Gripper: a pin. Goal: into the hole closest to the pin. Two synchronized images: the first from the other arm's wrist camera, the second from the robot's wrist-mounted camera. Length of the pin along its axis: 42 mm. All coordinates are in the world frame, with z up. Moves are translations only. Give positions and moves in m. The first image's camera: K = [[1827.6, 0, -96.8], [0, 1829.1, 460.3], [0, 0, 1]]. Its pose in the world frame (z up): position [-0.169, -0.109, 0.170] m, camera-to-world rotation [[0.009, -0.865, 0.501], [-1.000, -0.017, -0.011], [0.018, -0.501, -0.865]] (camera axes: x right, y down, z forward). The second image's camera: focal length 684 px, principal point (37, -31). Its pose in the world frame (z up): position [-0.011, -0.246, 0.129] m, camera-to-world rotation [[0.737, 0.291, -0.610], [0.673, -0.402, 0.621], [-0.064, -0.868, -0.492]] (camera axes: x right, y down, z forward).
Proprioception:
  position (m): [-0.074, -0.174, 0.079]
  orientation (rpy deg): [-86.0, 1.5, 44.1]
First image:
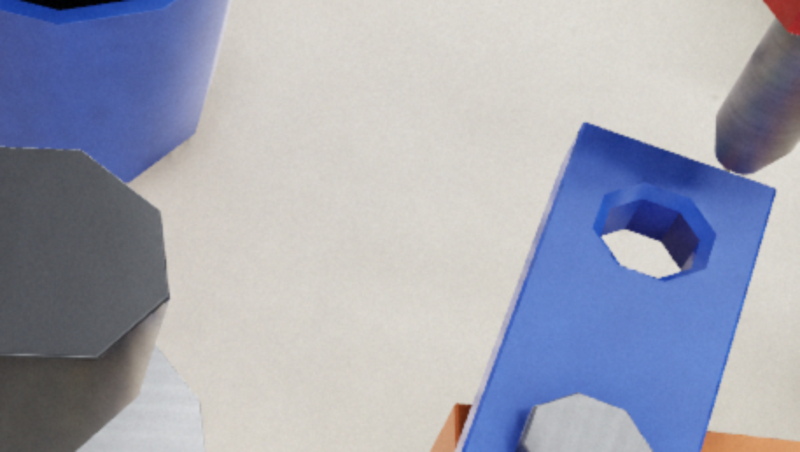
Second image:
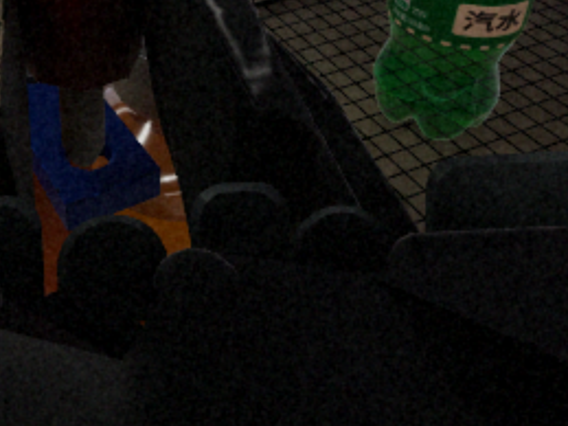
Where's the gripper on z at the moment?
0.079 m
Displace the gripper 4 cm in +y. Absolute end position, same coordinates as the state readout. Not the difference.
[-0.074, -0.134, 0.079]
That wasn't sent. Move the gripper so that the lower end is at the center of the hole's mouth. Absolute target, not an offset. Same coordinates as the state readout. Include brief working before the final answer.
Now at [-0.074, -0.174, 0.079]
Move by [-0.004, 0.006, -0.005]
x: -0.074 - 0.004 = -0.078
y: -0.174 + 0.006 = -0.168
z: 0.079 - 0.005 = 0.074
Answer: [-0.078, -0.168, 0.074]
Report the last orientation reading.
[-86.0, 1.5, 44.1]
